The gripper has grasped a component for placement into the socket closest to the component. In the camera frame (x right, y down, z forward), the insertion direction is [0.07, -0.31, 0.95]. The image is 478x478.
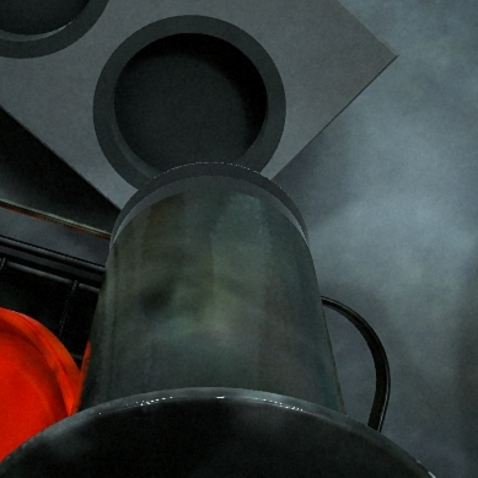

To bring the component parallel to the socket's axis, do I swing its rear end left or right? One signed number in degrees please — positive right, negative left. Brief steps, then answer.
Leading end at (208, 253)
50 mm back along its center line: (209, 355)
If it were straight, that would be at (205, 340)
The difference has a component of 4.6 px right
At about 4.49 px/mm, that's 4.6 / 4.49 = 1.0 mm
Its rear end leans asin(1.0 / 50) = 1° that way, so its leading end points left
So: -1
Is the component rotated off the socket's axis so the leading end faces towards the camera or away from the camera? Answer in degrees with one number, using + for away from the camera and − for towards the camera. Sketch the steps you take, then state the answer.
Leading end at (208, 253)
50 mm back along its center line: (209, 355)
If it were straight, that would be at (205, 340)
The difference has a component of 14.7 px away from the camera
At about 4.0 px/mm, that's 14.7 / 4.0 = 3.7 mm
Its rear end leans asin(3.7 / 50) = 4° that way, so its leading end points towards the camera
So: -4
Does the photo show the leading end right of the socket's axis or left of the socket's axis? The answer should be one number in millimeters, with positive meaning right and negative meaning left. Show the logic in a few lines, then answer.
Leading end at (208, 253), socket at (188, 112)
Gap along the axis ≈ 77.0 mm
Pushed straight in, it lands at (211, 170)
Its miss has a component of 27.5 px right
Scale that way ≈ 2.84 px/mm
Offset = 27.5 / 2.84 = 9.7 mm
So: +9.7
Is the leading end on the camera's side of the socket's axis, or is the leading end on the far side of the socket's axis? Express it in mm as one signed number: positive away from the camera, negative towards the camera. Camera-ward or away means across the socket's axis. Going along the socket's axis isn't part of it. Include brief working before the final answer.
Leading end at (208, 253), socket at (188, 112)
Gap along the axis ≈ 77.0 mm
Pushed straight in, it lands at (211, 170)
Its miss has a component of 55.7 px away from the camera
Scale that way ≈ 2.74 px/mm
Offset = 55.7 / 2.74 = 20.3 mm
So: +20.3
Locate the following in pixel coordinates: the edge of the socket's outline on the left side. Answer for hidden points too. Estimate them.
(108, 106)
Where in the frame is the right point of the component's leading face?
(309, 261)
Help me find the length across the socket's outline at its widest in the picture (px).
159 px
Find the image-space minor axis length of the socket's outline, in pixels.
154 px
